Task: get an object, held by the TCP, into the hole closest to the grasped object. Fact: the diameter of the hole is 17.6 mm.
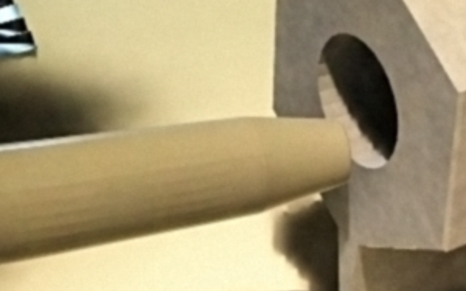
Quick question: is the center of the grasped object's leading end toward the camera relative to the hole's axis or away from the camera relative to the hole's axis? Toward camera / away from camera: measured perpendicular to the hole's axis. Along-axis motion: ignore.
away

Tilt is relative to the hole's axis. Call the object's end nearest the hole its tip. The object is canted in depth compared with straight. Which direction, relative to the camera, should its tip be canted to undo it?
Away from the camera

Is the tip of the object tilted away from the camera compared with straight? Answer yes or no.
no

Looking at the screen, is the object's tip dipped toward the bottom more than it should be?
Yes

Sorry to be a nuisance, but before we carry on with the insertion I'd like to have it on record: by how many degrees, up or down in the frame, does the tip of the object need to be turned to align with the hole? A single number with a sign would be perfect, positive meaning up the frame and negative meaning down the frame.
+8.3°
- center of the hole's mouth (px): (356, 101)
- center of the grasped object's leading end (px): (340, 151)
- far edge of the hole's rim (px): (323, 112)
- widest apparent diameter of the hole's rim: 139 px
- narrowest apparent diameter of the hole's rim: 72 px
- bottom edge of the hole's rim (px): (377, 167)
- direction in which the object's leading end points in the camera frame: [0.90, -0.15, 0.41]
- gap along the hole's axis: 0.0023 m
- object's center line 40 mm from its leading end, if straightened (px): (49, 245)
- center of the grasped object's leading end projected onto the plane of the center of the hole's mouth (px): (355, 146)
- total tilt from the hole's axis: 13.0°
